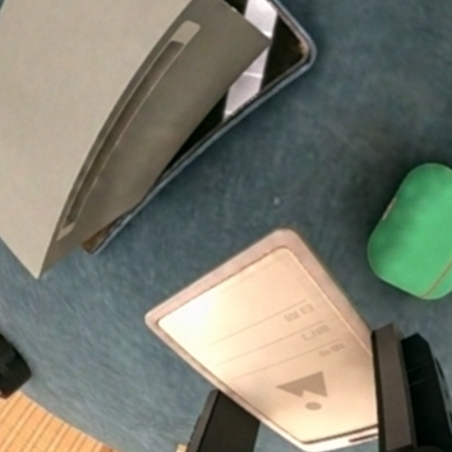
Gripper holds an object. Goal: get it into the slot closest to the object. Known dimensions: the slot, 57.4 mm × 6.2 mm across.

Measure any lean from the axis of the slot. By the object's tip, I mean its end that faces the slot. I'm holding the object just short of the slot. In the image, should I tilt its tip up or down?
Down

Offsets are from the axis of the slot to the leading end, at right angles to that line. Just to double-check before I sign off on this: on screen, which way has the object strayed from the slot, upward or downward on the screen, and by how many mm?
Downward, 6.6 mm

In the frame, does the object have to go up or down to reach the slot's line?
It has to go up in the frame.

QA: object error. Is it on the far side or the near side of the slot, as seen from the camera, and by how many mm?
Far side, 10.3 mm

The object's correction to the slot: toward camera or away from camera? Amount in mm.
Toward camera, 10.3 mm.

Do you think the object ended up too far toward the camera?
No

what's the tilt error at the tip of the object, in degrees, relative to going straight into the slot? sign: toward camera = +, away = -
+6°

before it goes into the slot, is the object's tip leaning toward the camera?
yes
